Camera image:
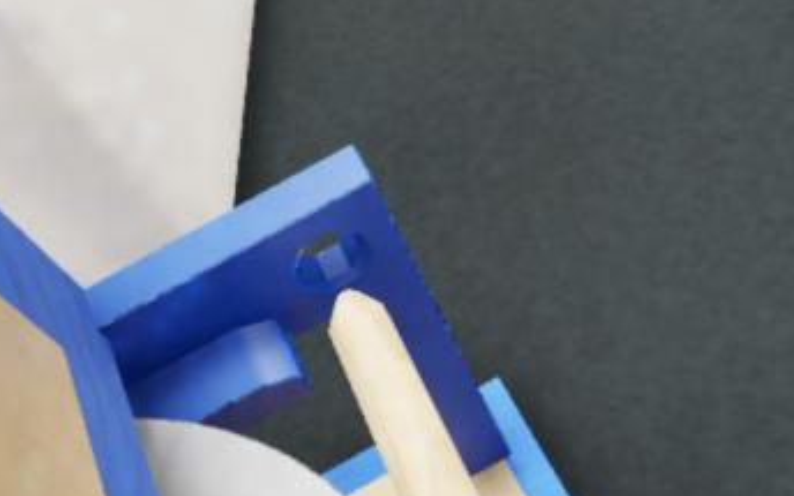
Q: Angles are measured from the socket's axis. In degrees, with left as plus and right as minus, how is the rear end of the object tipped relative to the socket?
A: +1.5°

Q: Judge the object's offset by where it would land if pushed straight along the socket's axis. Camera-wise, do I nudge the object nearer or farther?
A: farther

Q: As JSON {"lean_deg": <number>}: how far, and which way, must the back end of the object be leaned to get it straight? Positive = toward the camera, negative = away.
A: {"lean_deg": -12.3}

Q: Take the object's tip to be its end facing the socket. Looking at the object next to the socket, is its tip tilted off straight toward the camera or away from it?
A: Its tip is tilted off away from the camera.

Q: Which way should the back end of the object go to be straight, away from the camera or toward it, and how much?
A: Away from the camera, 12.3 degrees.
